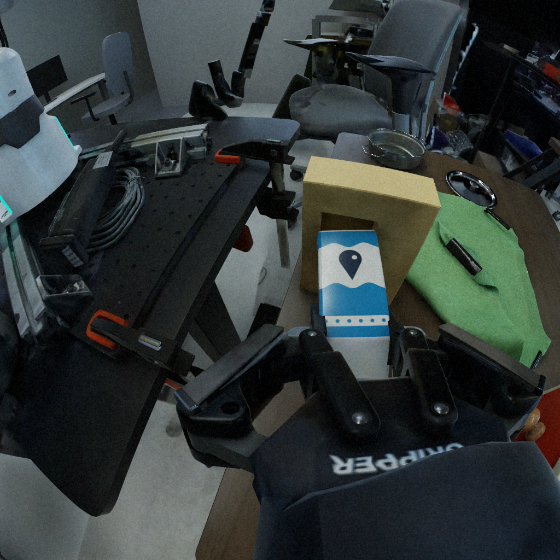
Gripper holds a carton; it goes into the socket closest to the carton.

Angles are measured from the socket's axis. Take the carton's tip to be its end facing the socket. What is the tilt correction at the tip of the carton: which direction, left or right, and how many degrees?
Right, 10°
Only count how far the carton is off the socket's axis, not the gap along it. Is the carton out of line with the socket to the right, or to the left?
right
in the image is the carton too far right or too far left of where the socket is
too far right
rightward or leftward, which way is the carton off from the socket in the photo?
rightward
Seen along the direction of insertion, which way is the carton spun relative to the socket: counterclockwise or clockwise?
It's spun counterclockwise.
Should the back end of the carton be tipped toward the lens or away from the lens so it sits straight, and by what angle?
Toward the lens, 2°
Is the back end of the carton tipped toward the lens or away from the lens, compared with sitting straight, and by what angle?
Away from the lens, 2°
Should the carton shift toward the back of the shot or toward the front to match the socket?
Toward the front
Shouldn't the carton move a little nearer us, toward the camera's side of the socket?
Yes
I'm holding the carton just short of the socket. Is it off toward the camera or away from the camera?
It's off away from the camera.
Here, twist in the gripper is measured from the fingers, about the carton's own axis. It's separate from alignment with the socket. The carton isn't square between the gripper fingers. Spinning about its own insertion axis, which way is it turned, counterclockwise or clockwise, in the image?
counterclockwise
